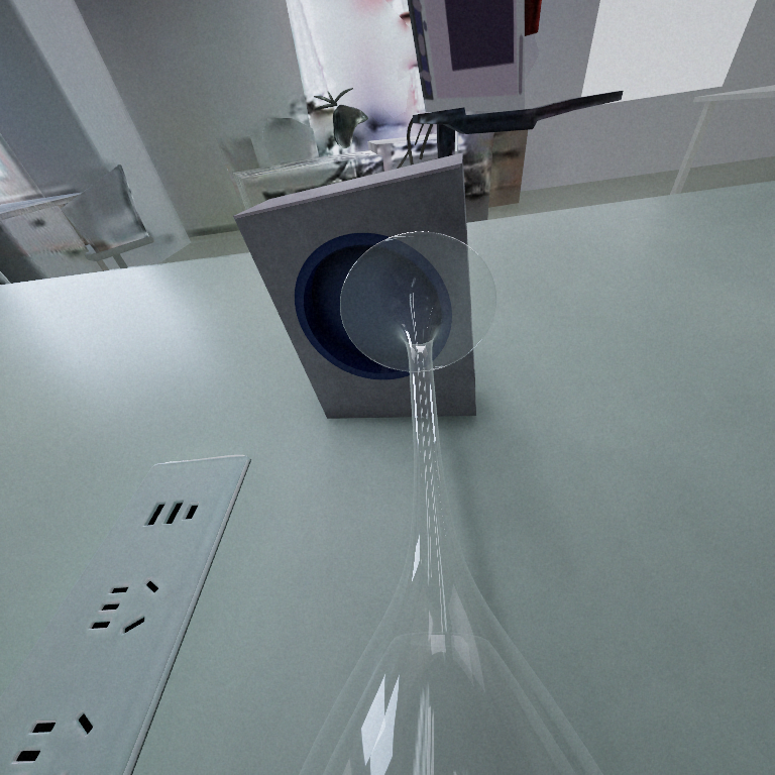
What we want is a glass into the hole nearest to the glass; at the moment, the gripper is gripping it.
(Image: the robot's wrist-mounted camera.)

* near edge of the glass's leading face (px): [448, 234]
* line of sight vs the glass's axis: 31 degrees
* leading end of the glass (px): [416, 310]
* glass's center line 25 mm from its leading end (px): [418, 344]
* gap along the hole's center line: 7 mm
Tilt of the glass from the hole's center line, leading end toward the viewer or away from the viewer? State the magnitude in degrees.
1 degree toward
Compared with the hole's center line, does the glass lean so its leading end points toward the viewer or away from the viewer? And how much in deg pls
1 degree toward
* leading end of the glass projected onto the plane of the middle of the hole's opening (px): [418, 303]
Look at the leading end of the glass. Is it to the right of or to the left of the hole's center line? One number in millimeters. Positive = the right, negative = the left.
+19
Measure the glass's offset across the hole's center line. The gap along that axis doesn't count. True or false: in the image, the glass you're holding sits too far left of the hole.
False
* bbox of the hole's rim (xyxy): [303, 245, 441, 373]
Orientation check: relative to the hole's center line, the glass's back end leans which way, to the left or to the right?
right
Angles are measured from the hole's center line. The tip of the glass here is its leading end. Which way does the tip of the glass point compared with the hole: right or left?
Left
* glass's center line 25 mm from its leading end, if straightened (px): [409, 341]
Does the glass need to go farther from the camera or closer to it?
Farther from the camera, by 16 mm.
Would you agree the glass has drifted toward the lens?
Yes
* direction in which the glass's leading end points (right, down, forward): [0.03, -0.70, 0.71]
